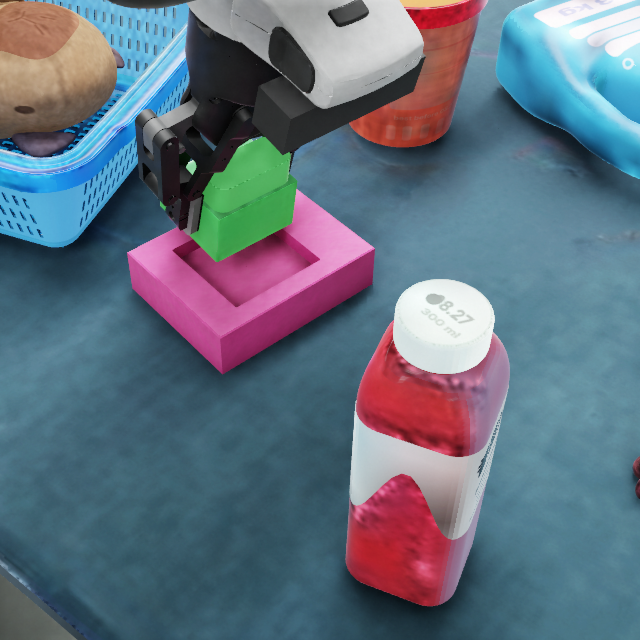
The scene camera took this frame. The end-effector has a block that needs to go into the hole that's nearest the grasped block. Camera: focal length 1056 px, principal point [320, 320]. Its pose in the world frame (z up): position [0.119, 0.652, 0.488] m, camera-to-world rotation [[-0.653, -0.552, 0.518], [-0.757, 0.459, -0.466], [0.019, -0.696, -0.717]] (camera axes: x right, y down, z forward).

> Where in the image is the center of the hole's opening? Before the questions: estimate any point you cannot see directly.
[246, 254]
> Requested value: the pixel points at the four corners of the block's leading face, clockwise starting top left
[159, 205], [235, 169], [292, 222], [216, 262]
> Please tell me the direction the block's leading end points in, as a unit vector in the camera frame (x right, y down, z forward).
[-0.11, 0.64, 0.76]
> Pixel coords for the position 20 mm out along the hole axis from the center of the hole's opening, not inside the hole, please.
[245, 231]
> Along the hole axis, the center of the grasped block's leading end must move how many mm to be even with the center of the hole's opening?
7.2 mm
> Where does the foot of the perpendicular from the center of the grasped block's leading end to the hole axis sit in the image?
[245, 246]
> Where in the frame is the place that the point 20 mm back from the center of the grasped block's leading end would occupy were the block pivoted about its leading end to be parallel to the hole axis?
[224, 190]
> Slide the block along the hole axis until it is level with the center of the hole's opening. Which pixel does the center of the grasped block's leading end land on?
[226, 222]
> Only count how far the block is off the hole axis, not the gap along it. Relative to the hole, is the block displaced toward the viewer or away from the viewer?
Away from the viewer
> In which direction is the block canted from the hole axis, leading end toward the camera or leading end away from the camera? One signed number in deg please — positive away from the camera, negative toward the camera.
5
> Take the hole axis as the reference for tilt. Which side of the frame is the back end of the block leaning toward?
Right
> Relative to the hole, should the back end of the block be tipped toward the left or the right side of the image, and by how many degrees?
Toward the left side, 5 degrees
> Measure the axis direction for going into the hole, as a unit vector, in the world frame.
[0.00, 0.00, -1.00]
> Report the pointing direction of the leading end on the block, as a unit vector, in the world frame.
[0.12, 0.02, -0.99]
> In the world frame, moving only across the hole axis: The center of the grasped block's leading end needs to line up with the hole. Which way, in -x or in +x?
-x
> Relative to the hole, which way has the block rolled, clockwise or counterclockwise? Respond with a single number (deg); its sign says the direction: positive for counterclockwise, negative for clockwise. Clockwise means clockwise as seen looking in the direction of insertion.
0
